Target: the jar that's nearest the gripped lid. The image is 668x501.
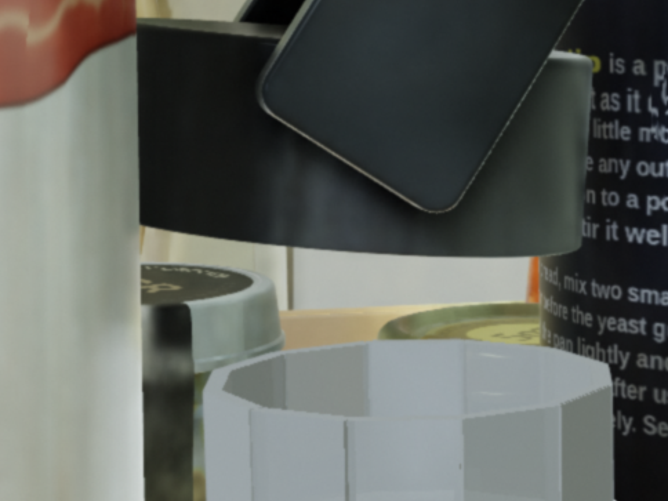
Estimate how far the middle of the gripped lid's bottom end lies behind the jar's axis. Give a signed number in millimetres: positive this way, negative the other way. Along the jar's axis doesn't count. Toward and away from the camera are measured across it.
-4.0

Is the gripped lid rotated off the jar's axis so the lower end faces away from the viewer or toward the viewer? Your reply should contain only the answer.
Toward

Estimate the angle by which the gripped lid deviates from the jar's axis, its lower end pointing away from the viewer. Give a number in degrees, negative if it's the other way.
-2

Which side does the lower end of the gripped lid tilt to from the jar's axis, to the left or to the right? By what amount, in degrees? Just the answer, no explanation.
6 degrees left
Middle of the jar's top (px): (408, 374)
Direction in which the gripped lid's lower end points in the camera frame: [-0.09, 0.99, 0.13]
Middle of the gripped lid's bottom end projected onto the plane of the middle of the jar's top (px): (343, 383)
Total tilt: 6 degrees
